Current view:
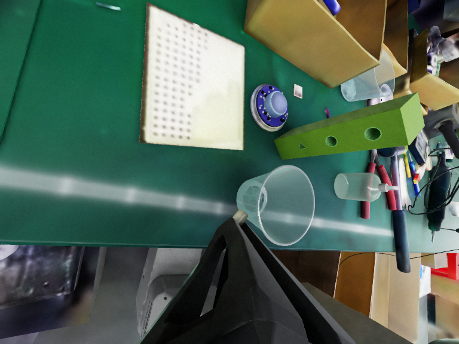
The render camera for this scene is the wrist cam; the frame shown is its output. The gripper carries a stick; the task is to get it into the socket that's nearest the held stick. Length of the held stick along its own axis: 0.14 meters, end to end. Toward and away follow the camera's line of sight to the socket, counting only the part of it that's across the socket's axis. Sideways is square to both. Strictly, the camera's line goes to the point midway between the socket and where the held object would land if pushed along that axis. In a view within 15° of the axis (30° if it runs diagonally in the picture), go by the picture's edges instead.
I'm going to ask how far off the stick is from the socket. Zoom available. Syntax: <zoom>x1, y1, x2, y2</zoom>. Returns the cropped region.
<zoom>210, 100, 370, 260</zoom>
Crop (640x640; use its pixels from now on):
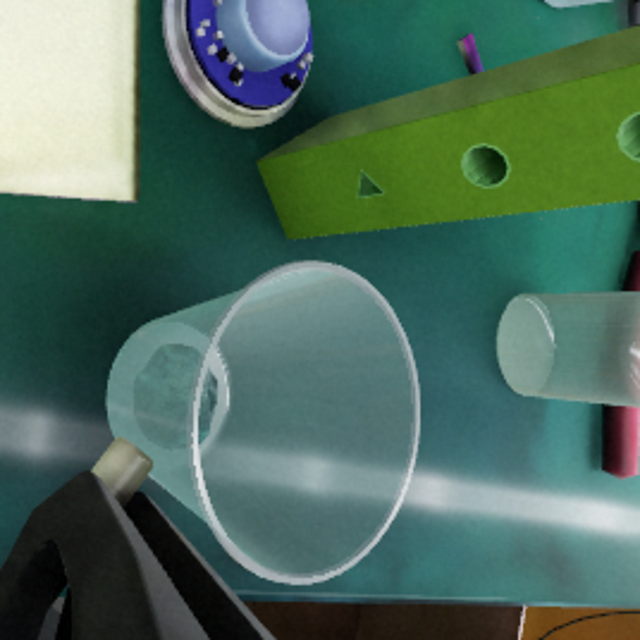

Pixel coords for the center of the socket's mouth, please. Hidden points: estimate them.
(485, 166)

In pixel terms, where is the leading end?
(137, 448)

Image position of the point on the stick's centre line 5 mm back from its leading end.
(120, 471)

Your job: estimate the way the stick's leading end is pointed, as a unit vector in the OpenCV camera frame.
[0.61, -0.77, 0.17]

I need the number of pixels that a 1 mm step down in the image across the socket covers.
4.0

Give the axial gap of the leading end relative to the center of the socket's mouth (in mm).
123.6

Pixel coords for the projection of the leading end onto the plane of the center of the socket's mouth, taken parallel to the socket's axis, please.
(489, 171)

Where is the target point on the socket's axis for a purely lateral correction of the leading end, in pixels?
(131, 441)

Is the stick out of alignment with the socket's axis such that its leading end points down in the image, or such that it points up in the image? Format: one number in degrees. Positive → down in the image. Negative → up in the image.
-15
